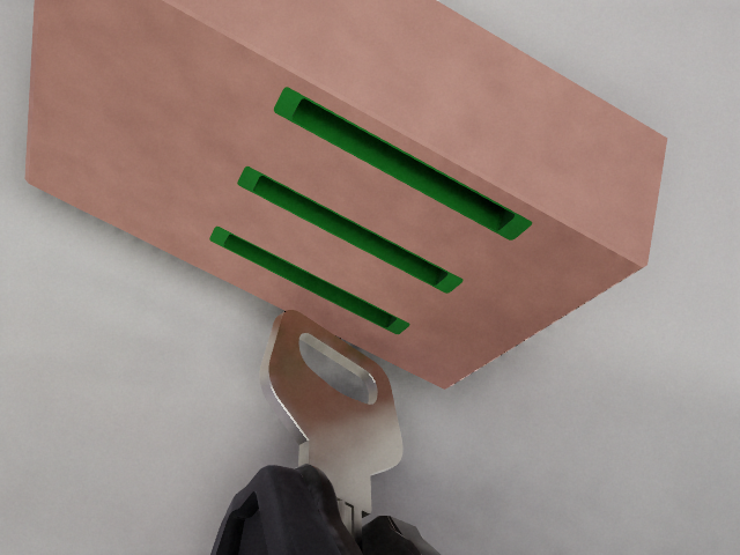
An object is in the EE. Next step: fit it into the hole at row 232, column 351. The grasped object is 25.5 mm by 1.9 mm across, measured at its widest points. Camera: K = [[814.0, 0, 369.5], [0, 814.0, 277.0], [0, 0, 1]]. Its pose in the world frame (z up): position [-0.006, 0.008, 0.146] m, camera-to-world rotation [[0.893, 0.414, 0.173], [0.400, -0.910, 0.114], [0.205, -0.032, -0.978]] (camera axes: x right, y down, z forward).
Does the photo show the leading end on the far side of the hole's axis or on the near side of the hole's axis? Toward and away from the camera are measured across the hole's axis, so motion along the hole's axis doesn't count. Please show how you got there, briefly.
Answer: Leading end at [335, 340], hole at [351, 232]
Gap along the axis ≈ 8.2 mm
Pushed straight in, it lands at [353, 293]
Its miss has a component of 56.3 px to the far side
Scale that way ≈ 3.75 px/mm
Offset = 56.3 / 3.75 = 15.0 mm
Answer: Far side
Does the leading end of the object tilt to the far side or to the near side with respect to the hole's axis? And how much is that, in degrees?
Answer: Far side, 16°
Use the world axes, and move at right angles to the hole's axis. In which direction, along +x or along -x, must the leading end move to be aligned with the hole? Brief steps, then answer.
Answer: Move right ≈ -3.3 mm, along [0.99, 0.04, 0.15]
Move to the far side ≈ -15.0 mm, along [0.16, -0.42, -0.89]
x: -3.3 × 0.99 + -15.0 × 0.16 = -5.7 mm
Answer: -x
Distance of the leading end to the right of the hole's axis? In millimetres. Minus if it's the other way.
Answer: 3.3
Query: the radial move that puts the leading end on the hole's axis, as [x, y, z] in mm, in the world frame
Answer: [-5.6, 6.1, 12.9]
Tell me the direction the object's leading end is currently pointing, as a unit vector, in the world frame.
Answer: [-0.20, 0.71, -0.67]
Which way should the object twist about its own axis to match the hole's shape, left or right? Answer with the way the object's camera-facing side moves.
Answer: Left
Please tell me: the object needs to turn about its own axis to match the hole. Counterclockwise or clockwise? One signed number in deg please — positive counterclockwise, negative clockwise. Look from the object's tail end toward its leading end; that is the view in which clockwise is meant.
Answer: 22
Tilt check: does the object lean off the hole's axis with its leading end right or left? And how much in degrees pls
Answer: Left, 16°
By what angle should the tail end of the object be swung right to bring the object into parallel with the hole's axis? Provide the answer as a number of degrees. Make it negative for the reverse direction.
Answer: -16
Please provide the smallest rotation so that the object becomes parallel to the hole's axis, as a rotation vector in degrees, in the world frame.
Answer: [18, -6, -12]
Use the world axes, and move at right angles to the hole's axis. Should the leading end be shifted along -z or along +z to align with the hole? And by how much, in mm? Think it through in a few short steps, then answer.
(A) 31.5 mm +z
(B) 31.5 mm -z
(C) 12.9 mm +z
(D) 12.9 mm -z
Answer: Move right ≈ -3.3 mm, along [0.99, 0.04, 0.15]
Move to the far side ≈ -15.0 mm, along [0.16, -0.42, -0.89]
z: -3.3 × 0.15 + -15.0 × -0.89 = 12.9 mm
Answer: C
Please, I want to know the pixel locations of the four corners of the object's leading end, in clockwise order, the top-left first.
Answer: [277, 308], [286, 302], [388, 369], [378, 375]
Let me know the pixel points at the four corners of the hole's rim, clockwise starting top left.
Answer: [260, 174], [449, 273], [435, 286], [252, 190]
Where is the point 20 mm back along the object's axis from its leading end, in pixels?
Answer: [335, 462]
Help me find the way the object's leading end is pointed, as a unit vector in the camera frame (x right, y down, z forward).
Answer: [-0.03, -0.71, 0.70]
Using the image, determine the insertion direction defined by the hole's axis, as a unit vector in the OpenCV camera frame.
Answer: [0.30, -0.80, 0.52]
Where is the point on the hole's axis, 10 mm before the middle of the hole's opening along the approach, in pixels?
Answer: [326, 294]
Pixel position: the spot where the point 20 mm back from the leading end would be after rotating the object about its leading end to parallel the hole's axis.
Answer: [285, 470]
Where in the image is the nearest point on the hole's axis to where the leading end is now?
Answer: [331, 282]
